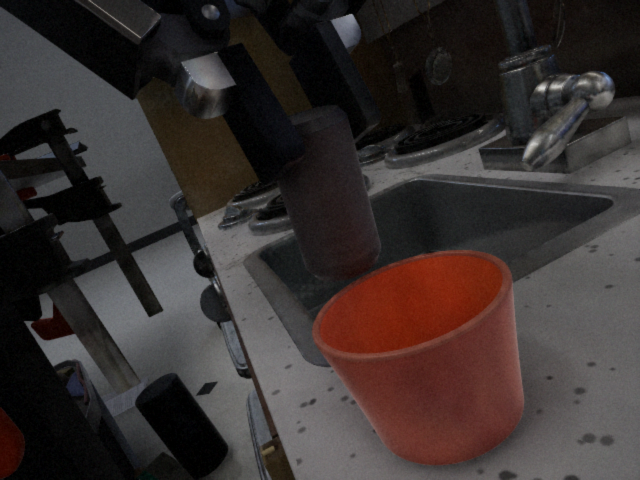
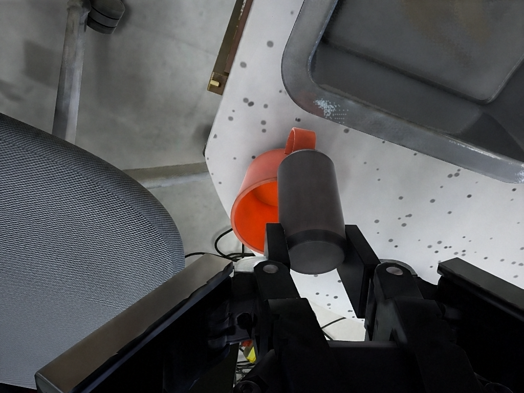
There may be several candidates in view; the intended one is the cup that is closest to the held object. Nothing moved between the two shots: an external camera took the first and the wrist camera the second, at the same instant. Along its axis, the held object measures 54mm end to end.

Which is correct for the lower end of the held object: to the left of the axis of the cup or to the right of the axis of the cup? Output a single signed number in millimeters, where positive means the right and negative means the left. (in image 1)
-14.0

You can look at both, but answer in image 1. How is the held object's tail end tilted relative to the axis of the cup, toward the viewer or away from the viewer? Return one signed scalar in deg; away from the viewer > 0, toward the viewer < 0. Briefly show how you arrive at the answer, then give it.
If it were straight, the held object would be seen about 71° from end-on
It's seen about 64° from end-on
Its tail end leans 71 - 64 = 7° toward the viewer, so its leading end points away from the viewer
Answer: -7

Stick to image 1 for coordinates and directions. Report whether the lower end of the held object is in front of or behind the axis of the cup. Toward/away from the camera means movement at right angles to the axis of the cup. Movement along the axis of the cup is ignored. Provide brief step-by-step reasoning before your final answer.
Image 1: leading end at (345, 264), cup at (405, 296)
Image 2: leading end at (305, 167), cup at (283, 220)
Let g be the gap along the axis, d the offset away from image 1's camera, and s the offset to the right in image 1
s ≈ -14.0 mm
In image 1 it looks 17.7 mm out along the axis: 0.91 g + 0.42 d + 0.02 s = 17.7
In image 2 it looks -25.7 mm out along the axis: 0.65 g - 0.58 d + 0.48 s = -25.7
Solving: g = 3.1 mm, d = 36.2 mm
Answer: Behind

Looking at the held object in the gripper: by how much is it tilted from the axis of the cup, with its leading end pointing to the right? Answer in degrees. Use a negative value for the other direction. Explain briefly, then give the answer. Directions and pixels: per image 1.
Leading end at (345, 264)
50 mm back along its center line: (305, 128)
If it were straight, that would be at (291, 130)
The difference has a component of 13.9 px to the right
At about 3.09 px/mm, that's 13.9 / 3.09 = 4.5 mm
Its tail end leans asin(4.5 / 50) = 5° that way, so its leading end points to the left
Answer: -5
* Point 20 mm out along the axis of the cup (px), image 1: (382, 233)
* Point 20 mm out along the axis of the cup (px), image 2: (284, 246)
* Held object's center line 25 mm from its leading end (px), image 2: (309, 204)
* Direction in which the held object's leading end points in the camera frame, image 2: [0.01, -0.72, 0.69]
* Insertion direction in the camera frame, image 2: [0.01, -0.61, 0.79]
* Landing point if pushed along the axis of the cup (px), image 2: (305, 163)
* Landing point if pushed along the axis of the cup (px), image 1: (348, 271)
